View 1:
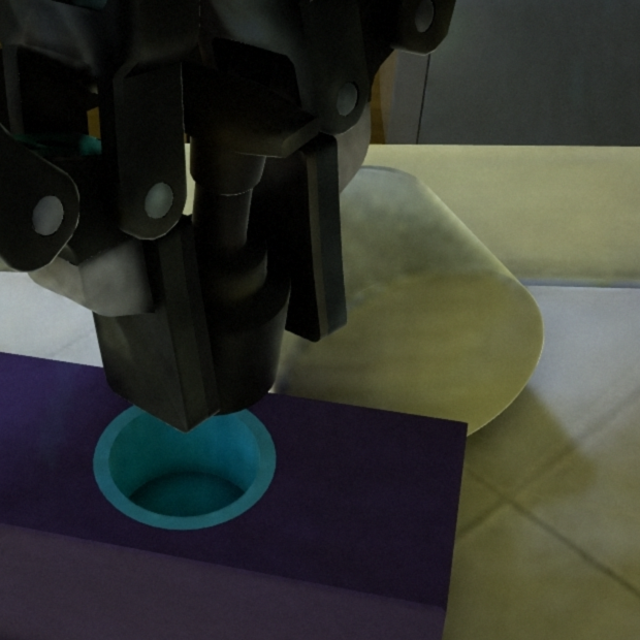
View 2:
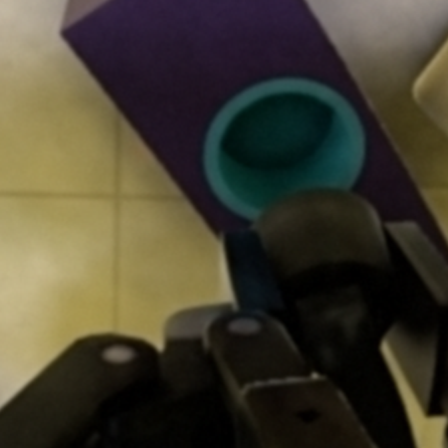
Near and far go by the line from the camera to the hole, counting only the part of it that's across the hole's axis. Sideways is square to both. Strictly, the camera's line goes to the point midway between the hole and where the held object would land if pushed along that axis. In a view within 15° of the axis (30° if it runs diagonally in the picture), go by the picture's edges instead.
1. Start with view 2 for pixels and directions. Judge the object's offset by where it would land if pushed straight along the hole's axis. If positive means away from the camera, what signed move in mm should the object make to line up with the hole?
-5.0 mm
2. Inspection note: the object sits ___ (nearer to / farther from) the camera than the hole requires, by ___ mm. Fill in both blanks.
Farther from, 5.0 mm
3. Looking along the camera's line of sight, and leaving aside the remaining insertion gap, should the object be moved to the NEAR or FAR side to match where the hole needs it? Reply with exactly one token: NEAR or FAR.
NEAR
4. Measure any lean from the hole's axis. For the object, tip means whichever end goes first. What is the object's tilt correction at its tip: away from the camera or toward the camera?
The tip needs 9° away from the camera.
